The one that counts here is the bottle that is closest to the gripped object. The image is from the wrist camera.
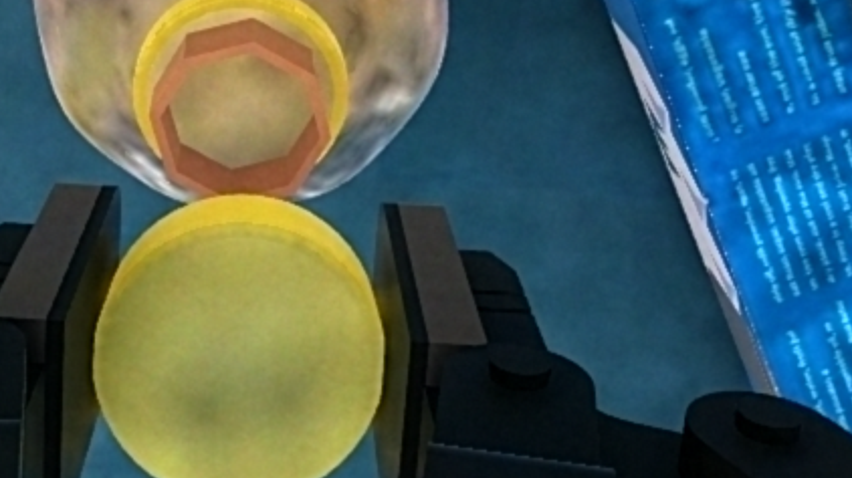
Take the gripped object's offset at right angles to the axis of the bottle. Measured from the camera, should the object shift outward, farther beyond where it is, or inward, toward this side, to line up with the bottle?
Inward

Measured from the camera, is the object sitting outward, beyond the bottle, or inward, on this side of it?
Outward

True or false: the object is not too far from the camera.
False

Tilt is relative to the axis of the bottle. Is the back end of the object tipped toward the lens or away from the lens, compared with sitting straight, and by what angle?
Toward the lens, 13°
